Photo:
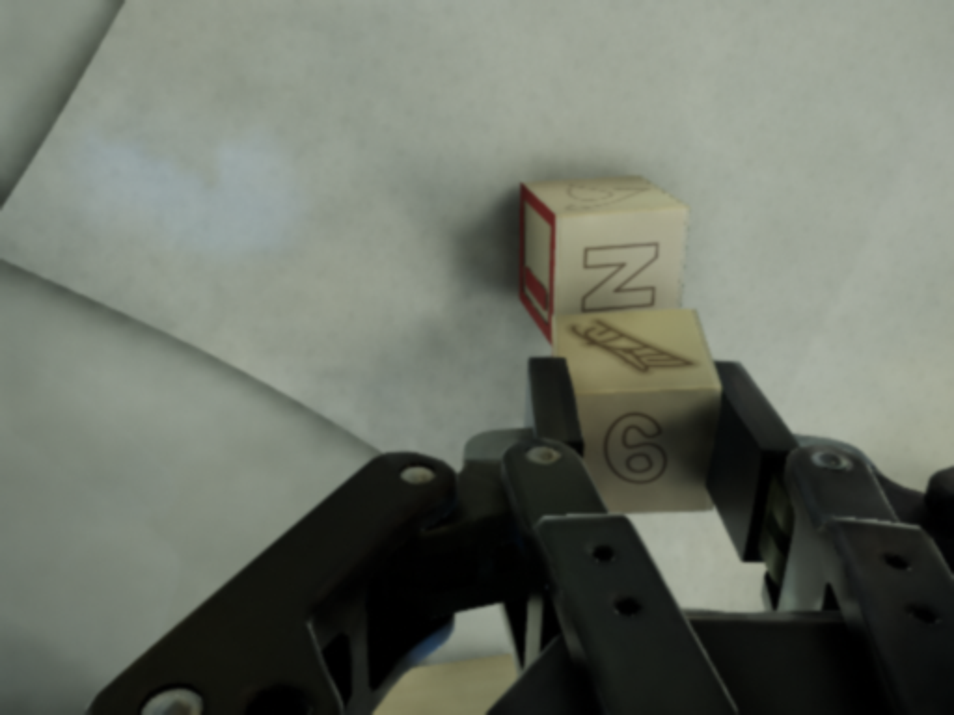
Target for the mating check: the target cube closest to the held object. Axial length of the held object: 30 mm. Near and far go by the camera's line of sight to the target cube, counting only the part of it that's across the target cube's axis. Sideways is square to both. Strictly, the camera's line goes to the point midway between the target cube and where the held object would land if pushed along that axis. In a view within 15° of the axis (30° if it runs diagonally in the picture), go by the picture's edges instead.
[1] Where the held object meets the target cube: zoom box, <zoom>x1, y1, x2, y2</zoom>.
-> <zoom>260, 100, 760, 600</zoom>
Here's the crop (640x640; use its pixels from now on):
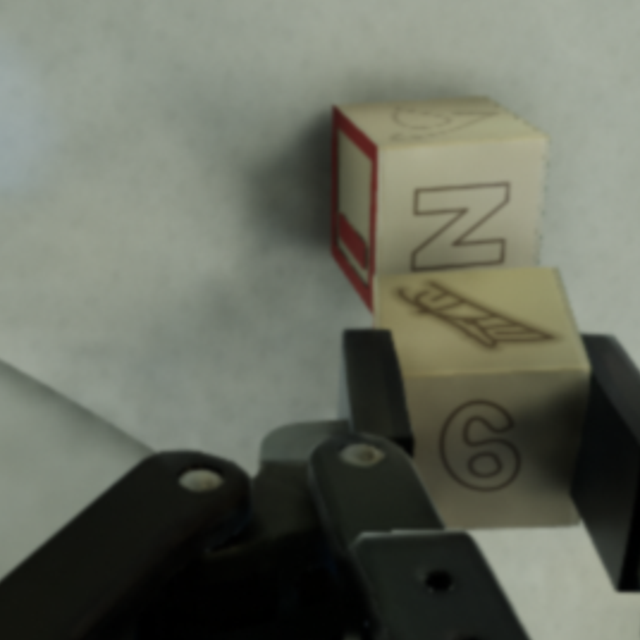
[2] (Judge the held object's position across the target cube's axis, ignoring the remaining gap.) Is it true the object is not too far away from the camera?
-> No
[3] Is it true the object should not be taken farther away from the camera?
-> Yes
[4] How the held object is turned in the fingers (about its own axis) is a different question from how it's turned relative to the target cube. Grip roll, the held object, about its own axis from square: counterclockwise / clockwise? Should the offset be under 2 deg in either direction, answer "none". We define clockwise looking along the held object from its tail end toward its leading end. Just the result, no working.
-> Counterclockwise
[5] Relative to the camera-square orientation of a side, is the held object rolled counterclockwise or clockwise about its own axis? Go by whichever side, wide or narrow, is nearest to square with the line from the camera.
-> Clockwise
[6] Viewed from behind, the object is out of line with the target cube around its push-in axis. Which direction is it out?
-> Counterclockwise
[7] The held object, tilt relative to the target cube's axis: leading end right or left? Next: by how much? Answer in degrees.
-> Right, 15.3 deg
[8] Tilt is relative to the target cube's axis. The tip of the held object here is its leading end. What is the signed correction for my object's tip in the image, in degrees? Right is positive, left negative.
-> -15.3°
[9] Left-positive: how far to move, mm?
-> -12.9 mm
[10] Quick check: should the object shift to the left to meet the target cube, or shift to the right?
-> It should shift to the right.
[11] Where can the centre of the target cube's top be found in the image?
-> (460, 227)
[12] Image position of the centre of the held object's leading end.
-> (463, 346)
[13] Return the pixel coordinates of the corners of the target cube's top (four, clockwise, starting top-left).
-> (377, 146), (552, 134), (535, 300), (372, 316)
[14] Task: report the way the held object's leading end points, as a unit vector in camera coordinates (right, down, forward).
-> [0.05, -0.53, 0.85]
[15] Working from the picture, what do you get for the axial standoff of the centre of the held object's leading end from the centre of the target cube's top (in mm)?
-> 7.5 mm
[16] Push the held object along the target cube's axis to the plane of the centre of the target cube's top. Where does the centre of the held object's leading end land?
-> (448, 327)
